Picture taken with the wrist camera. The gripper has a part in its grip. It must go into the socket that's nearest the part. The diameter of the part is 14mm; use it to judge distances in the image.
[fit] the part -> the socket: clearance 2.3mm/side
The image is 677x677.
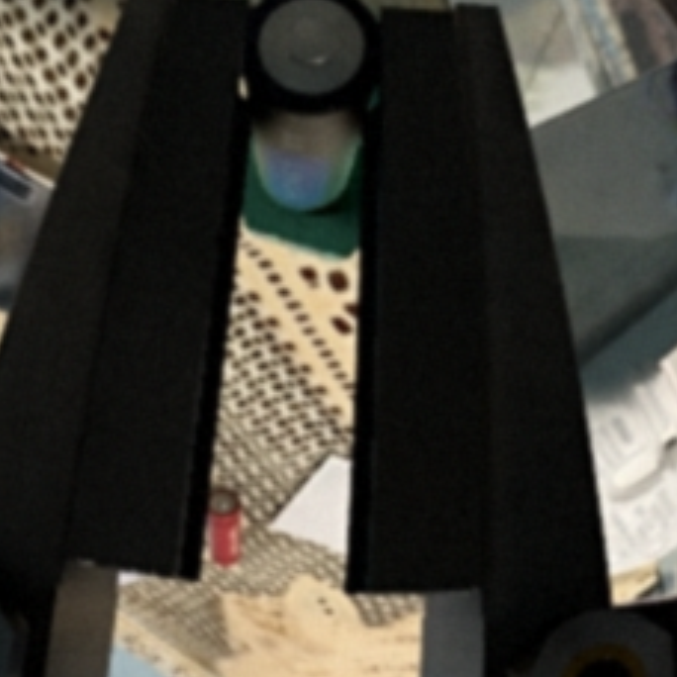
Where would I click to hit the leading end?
(304, 166)
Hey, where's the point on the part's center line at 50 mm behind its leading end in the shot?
(311, 39)
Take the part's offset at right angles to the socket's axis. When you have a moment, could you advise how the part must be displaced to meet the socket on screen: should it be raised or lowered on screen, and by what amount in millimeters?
Raised, 1.7 mm
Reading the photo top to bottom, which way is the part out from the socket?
Toward the bottom
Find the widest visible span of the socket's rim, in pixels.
119 px
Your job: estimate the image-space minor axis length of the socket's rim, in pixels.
116 px
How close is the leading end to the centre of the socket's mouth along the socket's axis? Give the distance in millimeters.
Unclear from nearly end-on: probably 0 to 3 mm. A look from the side would settle it.
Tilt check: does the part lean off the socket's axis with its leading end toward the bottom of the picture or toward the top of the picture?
Down
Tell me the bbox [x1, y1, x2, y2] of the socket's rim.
[264, 99, 381, 215]
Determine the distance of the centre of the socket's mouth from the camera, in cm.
12.4 cm
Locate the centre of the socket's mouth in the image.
(323, 156)
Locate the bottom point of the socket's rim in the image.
(323, 216)
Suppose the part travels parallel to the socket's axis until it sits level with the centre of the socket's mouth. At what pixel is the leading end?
(304, 167)
